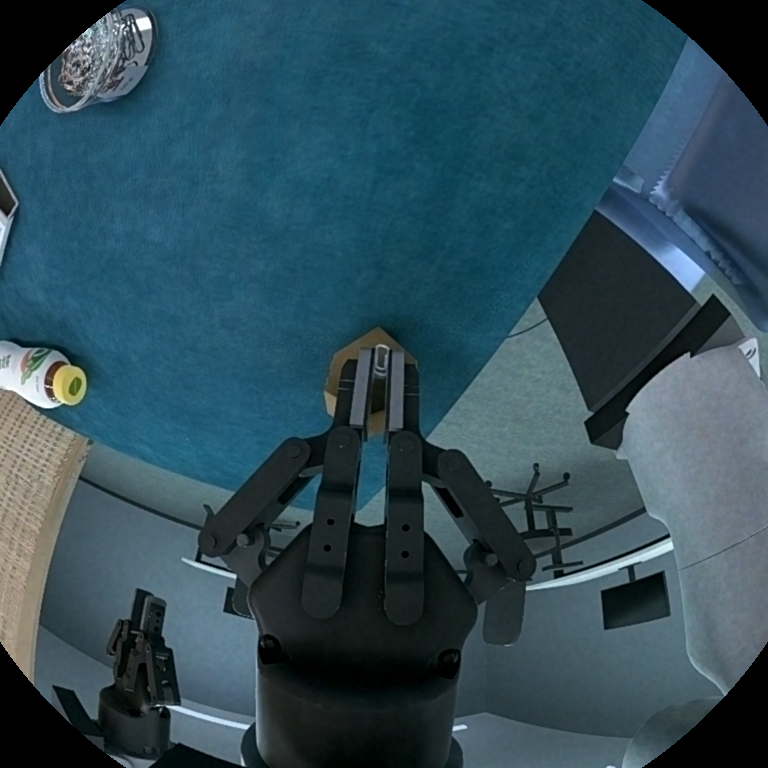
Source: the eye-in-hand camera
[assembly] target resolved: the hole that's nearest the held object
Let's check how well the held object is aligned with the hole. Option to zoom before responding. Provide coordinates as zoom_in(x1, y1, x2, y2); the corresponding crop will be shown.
zoom_in(320, 310, 420, 410)
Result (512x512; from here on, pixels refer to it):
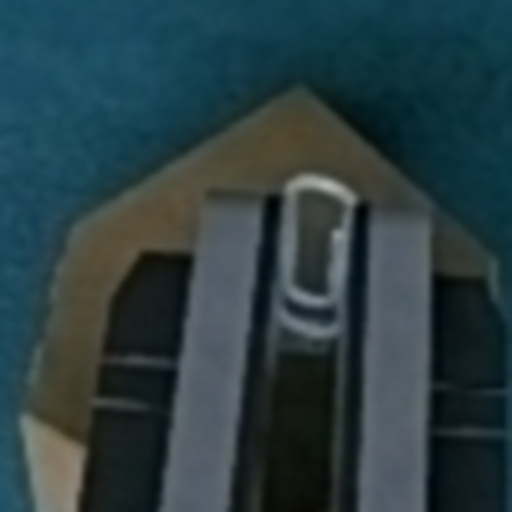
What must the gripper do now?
Swing the held object's tail end 16° away from the viewer, pivoting on its leading end. Twist it 11° anticlockwise, as seen from its tail end. Move the held object 3.9 mm to the left and 5.1 mm away from the viewer. Then slide it straight in.
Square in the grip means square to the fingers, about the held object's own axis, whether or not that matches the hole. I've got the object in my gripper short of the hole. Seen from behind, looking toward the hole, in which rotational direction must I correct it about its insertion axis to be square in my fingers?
Counter-clockwise
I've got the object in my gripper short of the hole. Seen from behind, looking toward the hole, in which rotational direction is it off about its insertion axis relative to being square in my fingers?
Clockwise
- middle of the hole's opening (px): (269,331)
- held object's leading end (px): (307,332)
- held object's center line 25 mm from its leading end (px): (316,198)
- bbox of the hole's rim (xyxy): [218, 314, 320, 349]
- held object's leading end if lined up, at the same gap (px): (270,294)
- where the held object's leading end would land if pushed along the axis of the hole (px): (306,369)
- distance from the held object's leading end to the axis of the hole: 6.4 mm
